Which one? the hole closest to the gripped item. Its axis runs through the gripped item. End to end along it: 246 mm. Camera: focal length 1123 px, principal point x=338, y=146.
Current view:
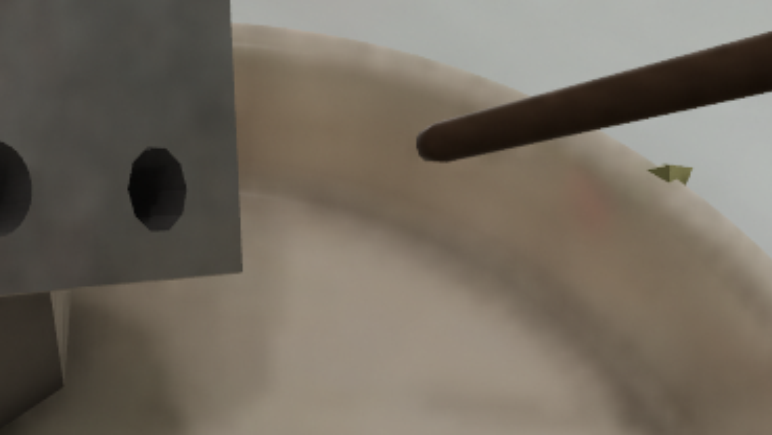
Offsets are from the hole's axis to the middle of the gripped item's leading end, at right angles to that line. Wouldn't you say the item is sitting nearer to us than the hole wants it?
No

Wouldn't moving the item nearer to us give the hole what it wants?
Yes

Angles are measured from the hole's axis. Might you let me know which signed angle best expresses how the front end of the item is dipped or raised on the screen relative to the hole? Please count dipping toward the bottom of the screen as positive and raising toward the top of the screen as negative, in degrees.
+7°

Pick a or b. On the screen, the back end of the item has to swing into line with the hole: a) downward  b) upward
a

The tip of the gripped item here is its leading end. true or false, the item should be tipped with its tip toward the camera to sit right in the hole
true

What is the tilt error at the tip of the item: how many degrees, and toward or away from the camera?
3° away from the camera

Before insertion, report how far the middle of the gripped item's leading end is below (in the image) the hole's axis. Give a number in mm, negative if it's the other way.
-1.9

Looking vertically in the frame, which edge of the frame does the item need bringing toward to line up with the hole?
The bottom edge

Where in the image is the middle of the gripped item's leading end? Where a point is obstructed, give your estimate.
x=424, y=146

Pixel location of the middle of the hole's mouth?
x=158, y=189

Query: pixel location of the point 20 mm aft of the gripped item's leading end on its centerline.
x=608, y=101

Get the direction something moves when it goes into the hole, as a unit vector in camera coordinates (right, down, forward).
[-0.83, 0.09, 0.55]

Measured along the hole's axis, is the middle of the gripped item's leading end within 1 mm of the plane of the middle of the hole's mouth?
No

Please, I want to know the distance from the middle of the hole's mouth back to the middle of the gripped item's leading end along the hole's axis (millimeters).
32.5 mm

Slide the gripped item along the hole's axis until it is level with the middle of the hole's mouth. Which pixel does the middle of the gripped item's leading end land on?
x=181, y=170
